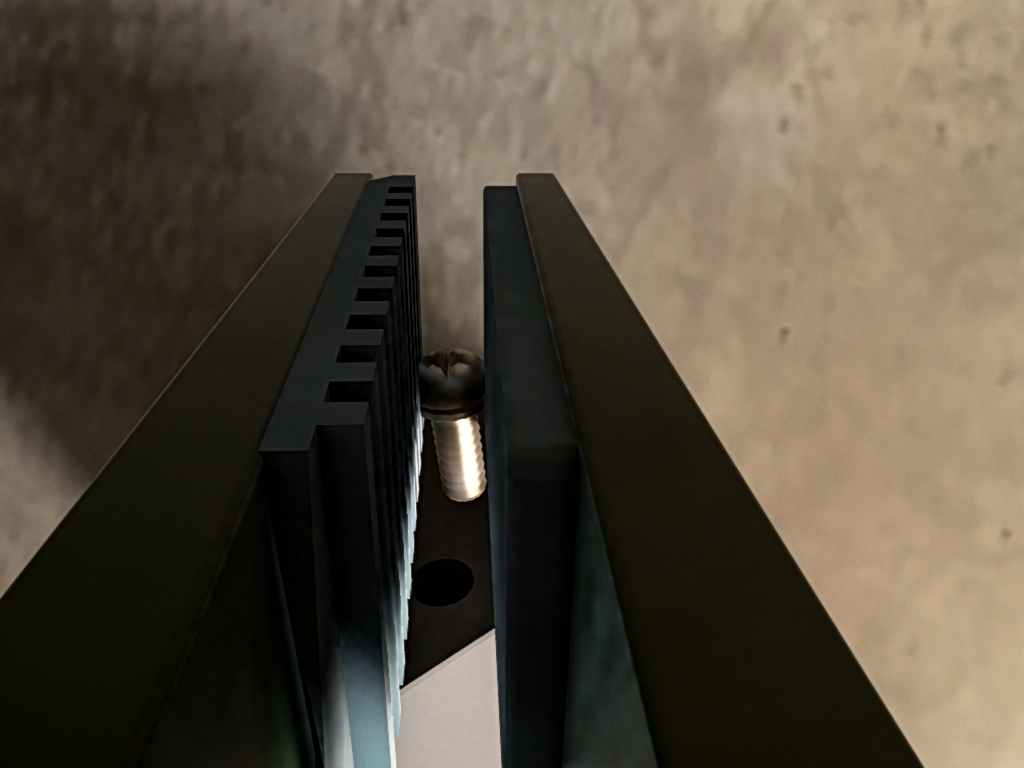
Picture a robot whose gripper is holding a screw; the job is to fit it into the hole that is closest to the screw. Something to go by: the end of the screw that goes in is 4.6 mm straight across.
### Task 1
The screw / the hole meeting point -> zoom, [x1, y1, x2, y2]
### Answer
[320, 290, 750, 720]
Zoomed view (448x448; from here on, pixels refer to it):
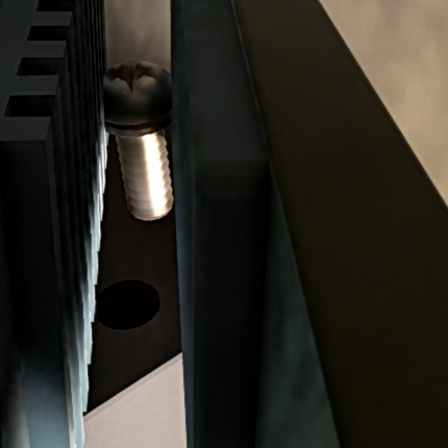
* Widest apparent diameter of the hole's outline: 68 px
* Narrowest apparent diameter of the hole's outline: 48 px
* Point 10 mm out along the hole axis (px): [115, 234]
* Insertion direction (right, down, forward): [0.07, 0.84, 0.54]
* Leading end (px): [150, 205]
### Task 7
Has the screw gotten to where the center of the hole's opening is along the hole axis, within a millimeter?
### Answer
No
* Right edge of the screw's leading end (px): [173, 201]
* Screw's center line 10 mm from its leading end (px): [139, 128]
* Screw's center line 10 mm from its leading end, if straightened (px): [139, 123]
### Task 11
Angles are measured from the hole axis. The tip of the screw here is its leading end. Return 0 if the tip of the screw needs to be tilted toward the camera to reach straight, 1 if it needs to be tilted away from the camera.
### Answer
0
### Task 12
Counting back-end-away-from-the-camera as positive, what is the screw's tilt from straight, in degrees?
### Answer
-4.1 degrees
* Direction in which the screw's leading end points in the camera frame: [0.08, 0.80, 0.60]
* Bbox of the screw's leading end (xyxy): [127, 189, 174, 222]
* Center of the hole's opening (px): [127, 304]
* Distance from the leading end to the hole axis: 0.0040 m
